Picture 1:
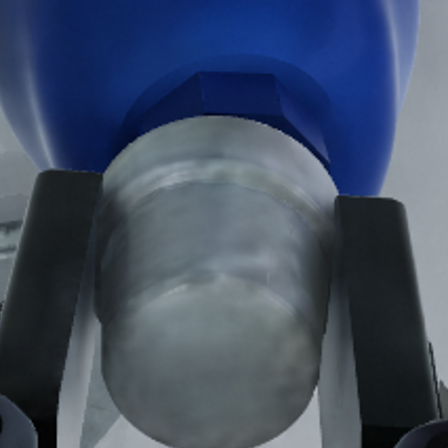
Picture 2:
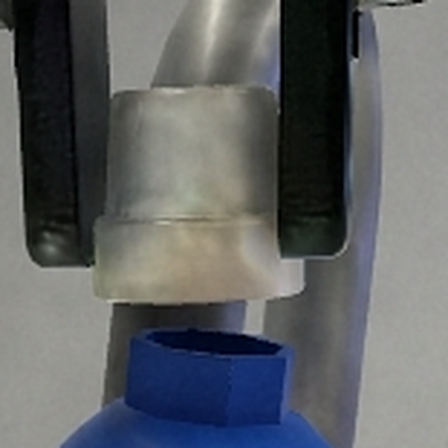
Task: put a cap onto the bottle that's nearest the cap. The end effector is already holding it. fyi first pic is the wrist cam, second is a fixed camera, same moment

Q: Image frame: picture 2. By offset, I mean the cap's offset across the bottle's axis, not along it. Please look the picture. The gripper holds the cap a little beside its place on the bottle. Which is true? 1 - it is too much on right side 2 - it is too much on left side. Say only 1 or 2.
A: 2
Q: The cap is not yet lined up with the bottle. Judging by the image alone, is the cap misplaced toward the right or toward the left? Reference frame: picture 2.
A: Toward the left
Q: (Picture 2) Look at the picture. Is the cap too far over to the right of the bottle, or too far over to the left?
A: left
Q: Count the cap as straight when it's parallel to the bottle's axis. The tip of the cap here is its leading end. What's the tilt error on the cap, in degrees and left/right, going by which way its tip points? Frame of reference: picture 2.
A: 6° right
